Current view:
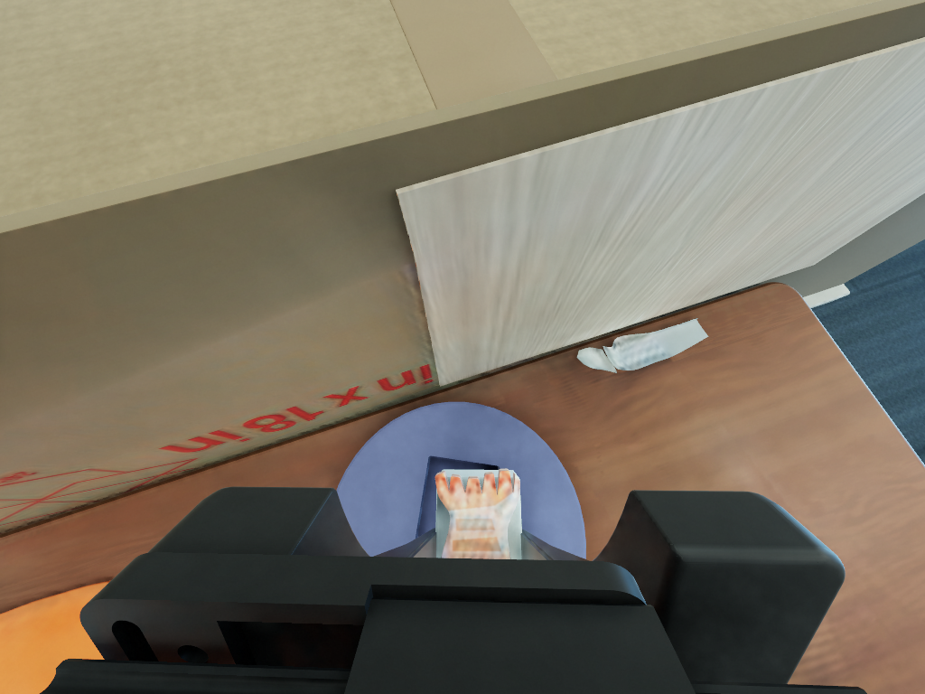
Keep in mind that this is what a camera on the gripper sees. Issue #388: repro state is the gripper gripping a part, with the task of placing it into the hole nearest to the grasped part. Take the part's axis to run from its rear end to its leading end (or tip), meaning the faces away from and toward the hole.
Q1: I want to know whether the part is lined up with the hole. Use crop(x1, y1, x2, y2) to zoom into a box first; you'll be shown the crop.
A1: crop(340, 350, 680, 690)
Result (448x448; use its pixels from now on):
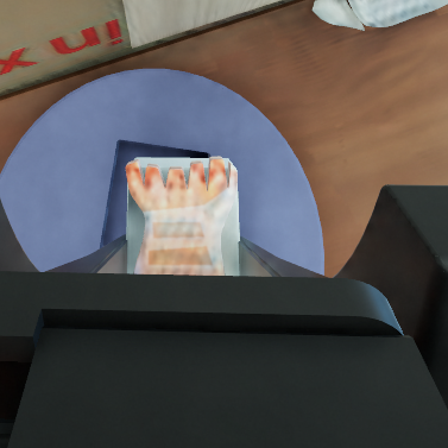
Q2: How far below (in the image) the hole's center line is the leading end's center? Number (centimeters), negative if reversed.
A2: +0.20
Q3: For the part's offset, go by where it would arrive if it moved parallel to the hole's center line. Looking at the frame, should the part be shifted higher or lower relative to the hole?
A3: Higher
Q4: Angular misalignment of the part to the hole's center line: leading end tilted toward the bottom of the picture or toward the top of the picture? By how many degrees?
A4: 5 deg up
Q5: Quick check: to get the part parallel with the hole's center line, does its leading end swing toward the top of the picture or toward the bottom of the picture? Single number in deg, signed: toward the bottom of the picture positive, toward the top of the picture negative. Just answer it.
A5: +5
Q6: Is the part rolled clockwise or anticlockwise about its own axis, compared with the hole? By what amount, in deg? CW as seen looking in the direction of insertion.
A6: 8 deg anticlockwise
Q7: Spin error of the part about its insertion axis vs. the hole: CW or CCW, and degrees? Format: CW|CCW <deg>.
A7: CCW 8
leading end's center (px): (182, 255)
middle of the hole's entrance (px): (151, 240)
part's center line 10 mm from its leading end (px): (182, 266)
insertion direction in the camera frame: [0.01, 0.31, 0.95]
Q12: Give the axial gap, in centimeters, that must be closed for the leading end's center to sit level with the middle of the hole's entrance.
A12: Can't tell exactly when looking along the axis: roughly 0.00 to 1.50 cm. A side view would settle it.
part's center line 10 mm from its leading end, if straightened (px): (183, 263)
